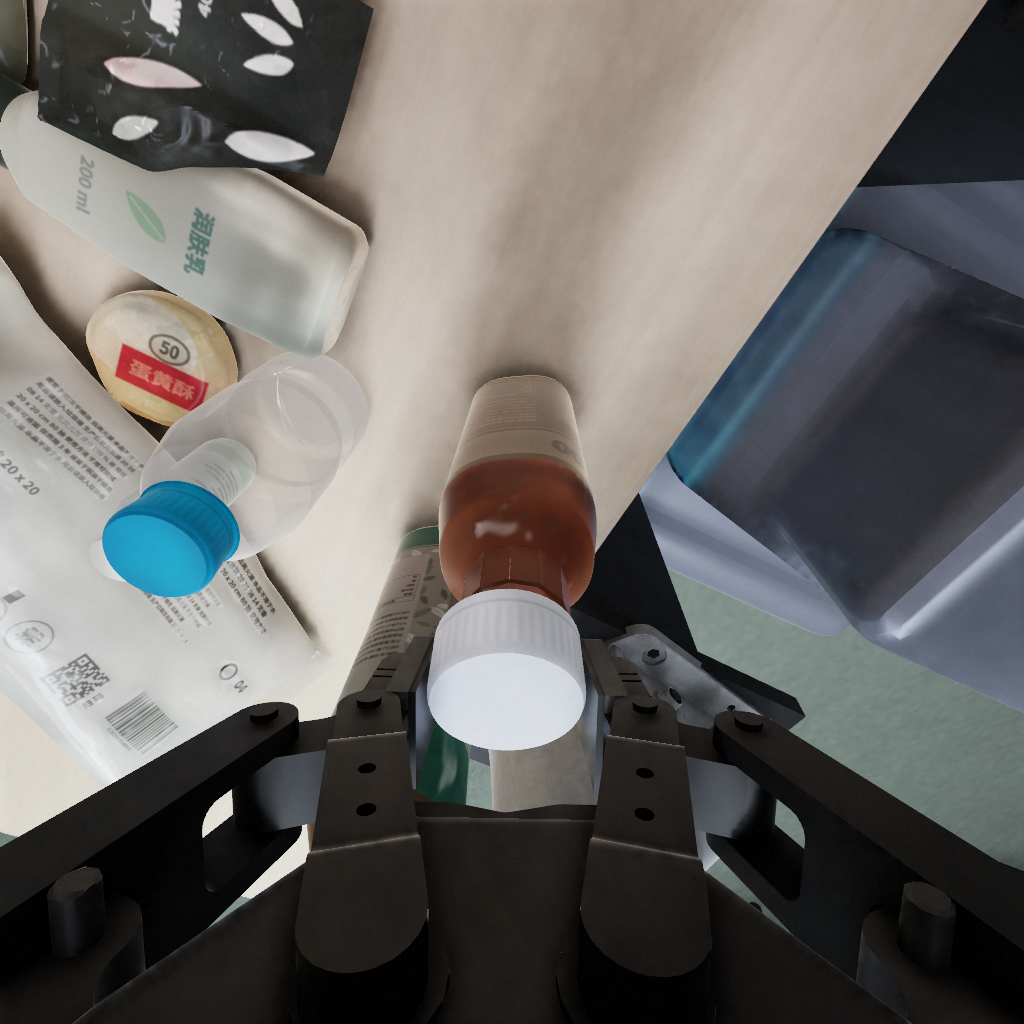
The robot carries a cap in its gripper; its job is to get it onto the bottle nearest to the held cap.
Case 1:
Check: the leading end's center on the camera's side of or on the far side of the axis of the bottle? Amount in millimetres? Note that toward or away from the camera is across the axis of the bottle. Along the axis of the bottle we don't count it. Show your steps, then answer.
Leading end at (507, 639), bottle at (513, 624)
Gap along the axis ≈ 10.3 mm
Pushed straight on, it lands at (508, 614)
Its miss has a component of 10.3 px towards the camera
Scale that way ≈ 2.67 px/mm
Offset = 10.3 / 2.67 = 3.9 mm
=> camera's side, 3.9 mm
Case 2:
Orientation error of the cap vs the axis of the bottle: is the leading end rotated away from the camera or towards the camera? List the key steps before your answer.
If it were straight, the cap would be seen about 43° from end-on
It's seen about 47° from end-on
Its tail end leans 47 - 43 = 4° away from the camera, so its leading end points towards the camera
=> towards
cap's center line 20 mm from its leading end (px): (506, 702)
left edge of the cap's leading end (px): (435, 637)
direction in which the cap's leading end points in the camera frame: [0.01, -0.56, 0.83]
